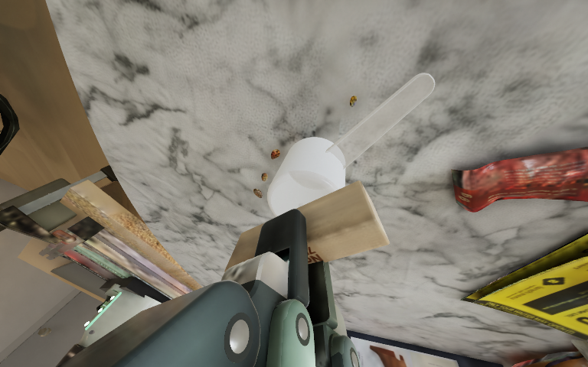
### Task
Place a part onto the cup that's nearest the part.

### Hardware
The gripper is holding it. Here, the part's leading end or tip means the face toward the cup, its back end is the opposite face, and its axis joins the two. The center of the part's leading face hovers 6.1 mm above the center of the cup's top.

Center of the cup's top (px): (302, 207)
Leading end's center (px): (298, 218)
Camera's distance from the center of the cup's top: 9.8 cm
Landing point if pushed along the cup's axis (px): (300, 210)
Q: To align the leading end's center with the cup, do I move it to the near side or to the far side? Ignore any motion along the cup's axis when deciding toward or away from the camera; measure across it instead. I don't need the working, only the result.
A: Near side
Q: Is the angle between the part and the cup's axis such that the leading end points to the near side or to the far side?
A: Far side
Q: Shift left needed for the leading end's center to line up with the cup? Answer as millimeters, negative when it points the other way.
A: -0.6
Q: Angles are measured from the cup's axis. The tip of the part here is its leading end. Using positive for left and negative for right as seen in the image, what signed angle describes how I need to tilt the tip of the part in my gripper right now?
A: -7°
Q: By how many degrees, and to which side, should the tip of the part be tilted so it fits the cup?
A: 7° to the right
